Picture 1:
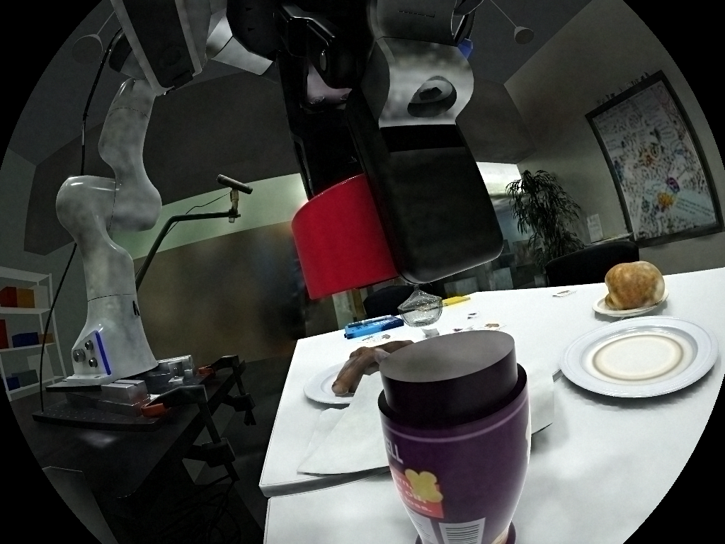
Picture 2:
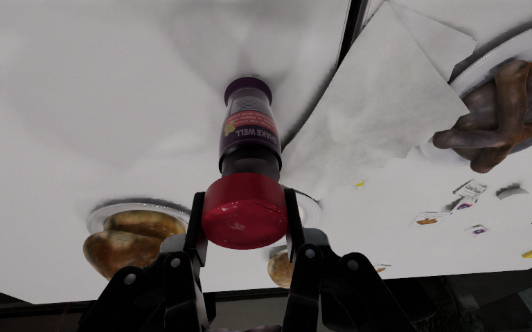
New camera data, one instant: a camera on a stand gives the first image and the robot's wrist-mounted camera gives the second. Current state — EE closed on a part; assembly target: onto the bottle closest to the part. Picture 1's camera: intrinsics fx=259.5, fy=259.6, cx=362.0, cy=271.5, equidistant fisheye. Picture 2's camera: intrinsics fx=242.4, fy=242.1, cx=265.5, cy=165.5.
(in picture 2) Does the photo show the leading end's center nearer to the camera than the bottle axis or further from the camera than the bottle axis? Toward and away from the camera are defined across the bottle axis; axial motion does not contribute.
nearer

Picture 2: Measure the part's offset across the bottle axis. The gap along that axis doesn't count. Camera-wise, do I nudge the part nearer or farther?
farther

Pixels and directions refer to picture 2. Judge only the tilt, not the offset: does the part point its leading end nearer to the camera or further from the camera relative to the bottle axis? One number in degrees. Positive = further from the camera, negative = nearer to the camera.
3
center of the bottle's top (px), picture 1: (446, 351)
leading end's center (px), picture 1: (400, 274)
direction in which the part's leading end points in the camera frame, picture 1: [0.27, 0.96, -0.04]
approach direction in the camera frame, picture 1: [0.22, 0.97, -0.05]
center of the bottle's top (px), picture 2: (250, 178)
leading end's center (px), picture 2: (245, 200)
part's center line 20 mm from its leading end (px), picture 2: (245, 228)
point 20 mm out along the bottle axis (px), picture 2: (251, 201)
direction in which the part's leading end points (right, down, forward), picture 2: [-0.07, -0.69, 0.72]
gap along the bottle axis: 26.0 mm
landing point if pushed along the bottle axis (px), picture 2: (245, 169)
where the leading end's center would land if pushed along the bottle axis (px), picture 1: (420, 365)
